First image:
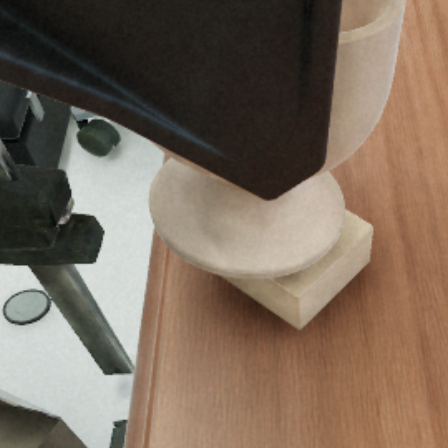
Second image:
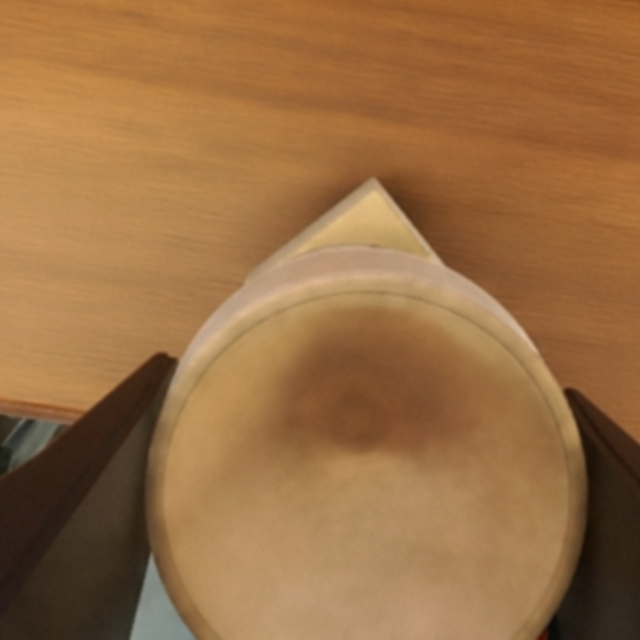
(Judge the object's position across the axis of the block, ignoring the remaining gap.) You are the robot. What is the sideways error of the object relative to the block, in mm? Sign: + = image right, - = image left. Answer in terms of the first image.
-8 mm
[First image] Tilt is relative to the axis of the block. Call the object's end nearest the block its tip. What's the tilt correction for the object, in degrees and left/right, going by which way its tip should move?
5° right
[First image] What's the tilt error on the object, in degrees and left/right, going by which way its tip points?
5° left
